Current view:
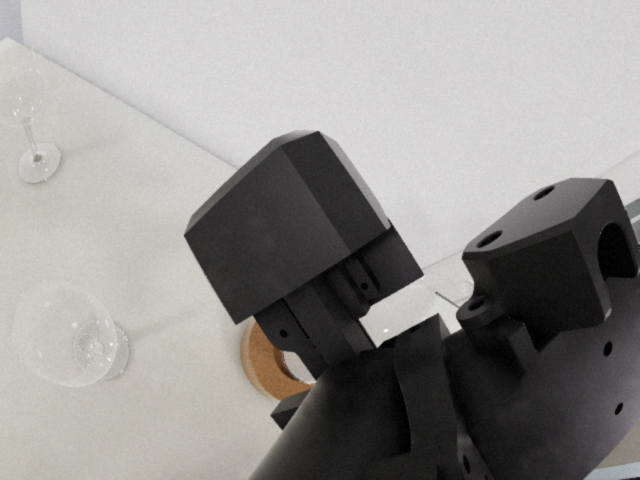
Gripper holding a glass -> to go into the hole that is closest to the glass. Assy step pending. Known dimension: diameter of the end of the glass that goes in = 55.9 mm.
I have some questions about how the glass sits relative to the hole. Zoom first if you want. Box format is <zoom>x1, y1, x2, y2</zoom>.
<zoom>210, 180, 510, 480</zoom>
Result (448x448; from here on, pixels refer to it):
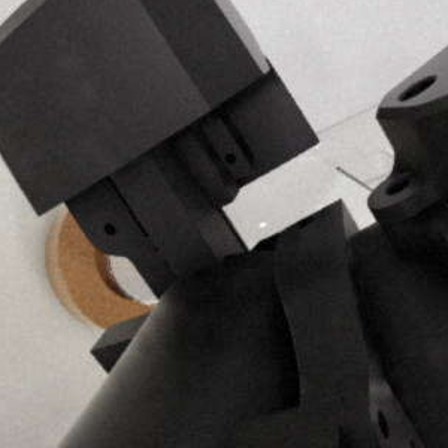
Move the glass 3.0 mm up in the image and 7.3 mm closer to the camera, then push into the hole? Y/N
No. That move goes the wrong way. Shift the glass 3.0 mm up in the image and 7.3 mm farther from the camera. Then push it straight in.
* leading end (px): [151, 257]
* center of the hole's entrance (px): [138, 254]
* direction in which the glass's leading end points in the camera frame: [-0.49, 0.40, 0.77]
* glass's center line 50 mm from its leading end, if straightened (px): [200, 247]
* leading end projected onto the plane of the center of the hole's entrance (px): [129, 260]
